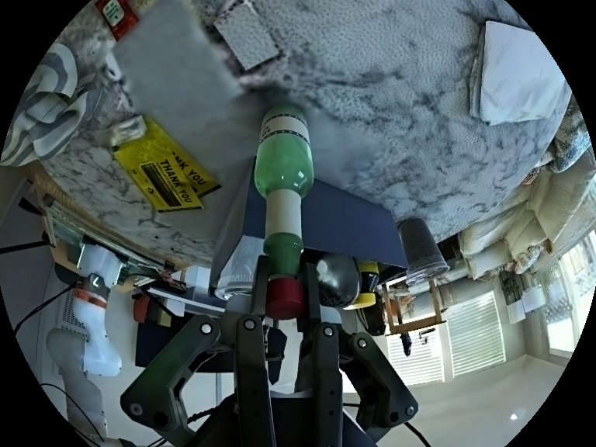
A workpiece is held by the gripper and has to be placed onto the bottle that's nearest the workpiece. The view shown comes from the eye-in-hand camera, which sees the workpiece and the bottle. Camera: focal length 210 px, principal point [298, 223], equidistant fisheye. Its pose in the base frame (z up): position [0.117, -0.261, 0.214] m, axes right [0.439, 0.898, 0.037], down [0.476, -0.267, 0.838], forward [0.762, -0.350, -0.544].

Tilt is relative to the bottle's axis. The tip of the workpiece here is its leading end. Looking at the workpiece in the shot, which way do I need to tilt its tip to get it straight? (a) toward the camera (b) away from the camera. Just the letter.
a
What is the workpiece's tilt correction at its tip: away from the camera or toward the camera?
The tip needs 20° toward the camera.
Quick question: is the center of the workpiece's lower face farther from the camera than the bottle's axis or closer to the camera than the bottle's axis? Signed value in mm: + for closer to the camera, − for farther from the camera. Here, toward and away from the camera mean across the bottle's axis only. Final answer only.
-0.3
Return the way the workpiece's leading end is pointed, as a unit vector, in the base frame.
[0.30, -0.17, -0.94]
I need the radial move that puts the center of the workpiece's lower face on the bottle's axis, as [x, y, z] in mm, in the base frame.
[-0.2, 0.4, 0.0]
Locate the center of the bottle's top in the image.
[283, 278]
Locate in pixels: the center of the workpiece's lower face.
[283, 289]
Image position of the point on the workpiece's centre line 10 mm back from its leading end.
[283, 304]
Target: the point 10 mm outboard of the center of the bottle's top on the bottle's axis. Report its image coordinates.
[283, 294]
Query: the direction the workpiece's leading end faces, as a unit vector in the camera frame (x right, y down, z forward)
[-0.05, -0.60, 0.80]
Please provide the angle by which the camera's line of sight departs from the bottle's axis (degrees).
72
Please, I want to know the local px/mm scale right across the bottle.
1.7
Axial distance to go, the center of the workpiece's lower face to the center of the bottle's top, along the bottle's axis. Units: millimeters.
6.9 mm
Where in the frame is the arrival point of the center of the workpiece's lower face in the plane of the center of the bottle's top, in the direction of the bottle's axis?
[282, 278]
